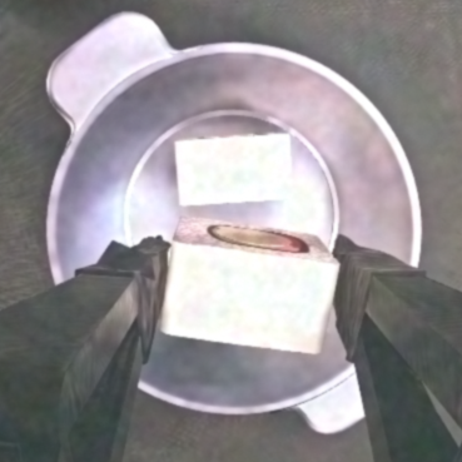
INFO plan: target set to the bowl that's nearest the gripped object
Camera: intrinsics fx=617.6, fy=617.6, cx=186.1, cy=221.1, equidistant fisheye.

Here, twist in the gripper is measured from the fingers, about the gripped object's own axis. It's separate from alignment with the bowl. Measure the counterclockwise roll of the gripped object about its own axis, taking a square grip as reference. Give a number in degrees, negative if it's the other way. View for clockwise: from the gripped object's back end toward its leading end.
-7

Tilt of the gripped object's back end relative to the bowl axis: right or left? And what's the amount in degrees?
0 degrees

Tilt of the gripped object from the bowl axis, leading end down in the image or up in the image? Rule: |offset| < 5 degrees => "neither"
neither

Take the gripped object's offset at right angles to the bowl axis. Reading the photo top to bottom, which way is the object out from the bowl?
Toward the bottom

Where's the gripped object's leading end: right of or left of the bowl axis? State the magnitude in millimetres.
Right, 0.3 mm

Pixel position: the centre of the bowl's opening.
(238, 239)

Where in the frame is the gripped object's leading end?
(243, 262)

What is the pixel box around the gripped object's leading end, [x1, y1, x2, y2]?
[171, 214, 316, 307]

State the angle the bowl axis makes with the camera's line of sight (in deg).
11 degrees

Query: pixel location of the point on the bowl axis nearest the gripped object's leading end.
(242, 254)

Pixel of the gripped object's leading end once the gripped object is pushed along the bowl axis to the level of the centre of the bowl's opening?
(239, 246)

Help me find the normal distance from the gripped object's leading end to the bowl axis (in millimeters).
2.2 mm
